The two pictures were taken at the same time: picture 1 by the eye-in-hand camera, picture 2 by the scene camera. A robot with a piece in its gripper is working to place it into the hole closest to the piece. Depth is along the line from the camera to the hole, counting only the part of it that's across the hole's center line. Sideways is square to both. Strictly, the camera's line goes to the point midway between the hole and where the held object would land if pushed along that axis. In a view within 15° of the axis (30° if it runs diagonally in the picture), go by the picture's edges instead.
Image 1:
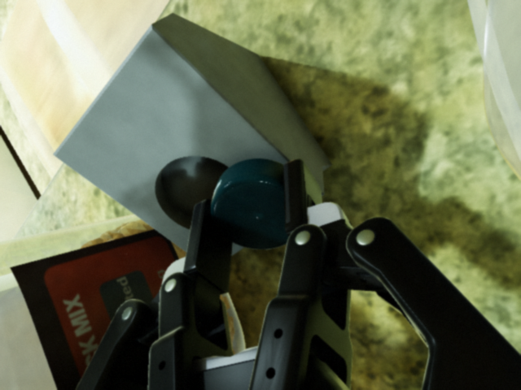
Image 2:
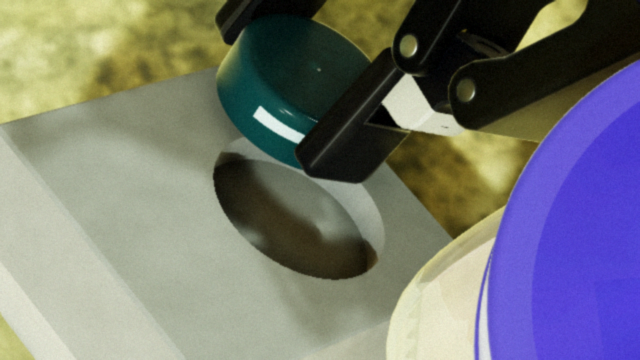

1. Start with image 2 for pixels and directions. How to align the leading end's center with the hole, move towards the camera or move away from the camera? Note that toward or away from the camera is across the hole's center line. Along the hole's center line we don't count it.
towards
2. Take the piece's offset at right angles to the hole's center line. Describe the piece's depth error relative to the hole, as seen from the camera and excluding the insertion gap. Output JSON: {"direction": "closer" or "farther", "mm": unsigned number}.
{"direction": "farther", "mm": 25}
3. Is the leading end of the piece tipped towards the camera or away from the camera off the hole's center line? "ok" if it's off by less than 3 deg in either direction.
ok
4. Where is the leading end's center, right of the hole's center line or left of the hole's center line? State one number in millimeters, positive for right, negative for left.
-14
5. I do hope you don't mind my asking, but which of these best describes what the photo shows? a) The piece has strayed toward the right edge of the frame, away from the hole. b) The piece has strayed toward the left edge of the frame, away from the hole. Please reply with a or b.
b
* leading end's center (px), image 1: (260, 196)
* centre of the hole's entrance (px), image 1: (201, 197)
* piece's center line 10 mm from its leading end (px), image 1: (258, 210)
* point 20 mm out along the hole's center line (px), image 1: (190, 225)
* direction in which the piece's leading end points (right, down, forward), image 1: [0.09, -0.60, 0.79]
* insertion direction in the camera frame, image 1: [0.10, -0.58, 0.81]
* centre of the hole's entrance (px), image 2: (300, 205)
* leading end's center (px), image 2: (290, 111)
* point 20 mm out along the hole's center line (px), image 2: (339, 147)
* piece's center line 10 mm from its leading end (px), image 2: (310, 82)
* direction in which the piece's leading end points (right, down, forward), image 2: [-0.47, 0.66, 0.59]
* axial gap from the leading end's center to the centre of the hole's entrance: 3 mm
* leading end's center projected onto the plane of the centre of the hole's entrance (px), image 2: (285, 119)
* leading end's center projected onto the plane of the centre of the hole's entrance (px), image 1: (261, 192)
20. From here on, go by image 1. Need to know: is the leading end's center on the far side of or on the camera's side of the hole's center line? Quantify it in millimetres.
camera's side, 12 mm
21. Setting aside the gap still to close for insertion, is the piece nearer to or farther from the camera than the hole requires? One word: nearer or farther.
nearer
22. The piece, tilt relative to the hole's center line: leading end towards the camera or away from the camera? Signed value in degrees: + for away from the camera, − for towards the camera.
-1
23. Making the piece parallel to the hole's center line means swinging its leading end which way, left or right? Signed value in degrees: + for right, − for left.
1
